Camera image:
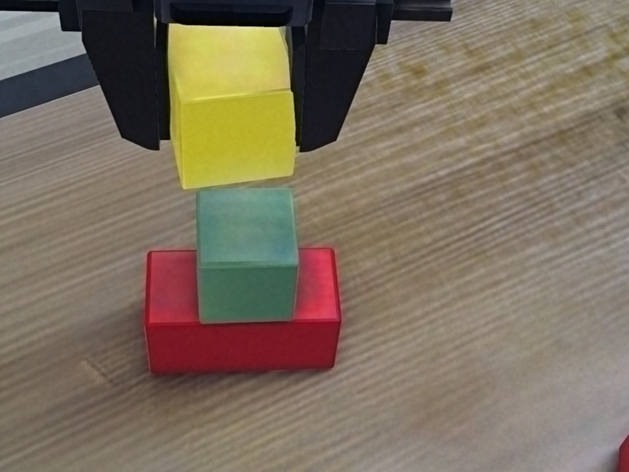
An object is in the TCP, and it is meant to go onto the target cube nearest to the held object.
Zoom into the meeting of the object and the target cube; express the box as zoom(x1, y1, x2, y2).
zoom(110, 20, 460, 370)
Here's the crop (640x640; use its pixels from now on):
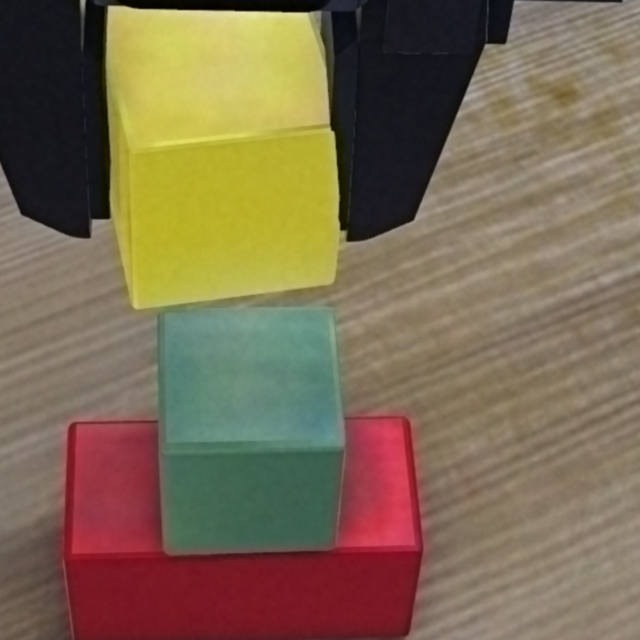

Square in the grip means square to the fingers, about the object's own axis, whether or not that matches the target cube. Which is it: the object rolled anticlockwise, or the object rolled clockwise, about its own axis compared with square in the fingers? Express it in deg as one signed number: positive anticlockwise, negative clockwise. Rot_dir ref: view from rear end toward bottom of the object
10

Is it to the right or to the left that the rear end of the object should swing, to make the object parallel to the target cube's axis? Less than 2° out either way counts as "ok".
ok

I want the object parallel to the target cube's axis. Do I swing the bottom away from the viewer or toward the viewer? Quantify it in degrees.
0°

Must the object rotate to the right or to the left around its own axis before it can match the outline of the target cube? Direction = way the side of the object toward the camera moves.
Left

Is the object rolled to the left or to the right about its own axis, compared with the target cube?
Right

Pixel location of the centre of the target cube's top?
[249, 374]

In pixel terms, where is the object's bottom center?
[215, 224]

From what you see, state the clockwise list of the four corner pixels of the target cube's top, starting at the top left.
[156, 305], [334, 302], [347, 446], [158, 451]

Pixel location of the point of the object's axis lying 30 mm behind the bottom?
[219, 65]

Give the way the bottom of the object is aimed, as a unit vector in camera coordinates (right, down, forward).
[-0.09, 0.61, 0.79]

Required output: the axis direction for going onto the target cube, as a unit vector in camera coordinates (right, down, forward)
[-0.07, 0.61, 0.79]

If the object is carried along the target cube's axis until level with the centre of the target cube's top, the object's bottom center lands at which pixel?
[215, 369]

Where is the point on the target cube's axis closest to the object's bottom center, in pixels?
[253, 229]
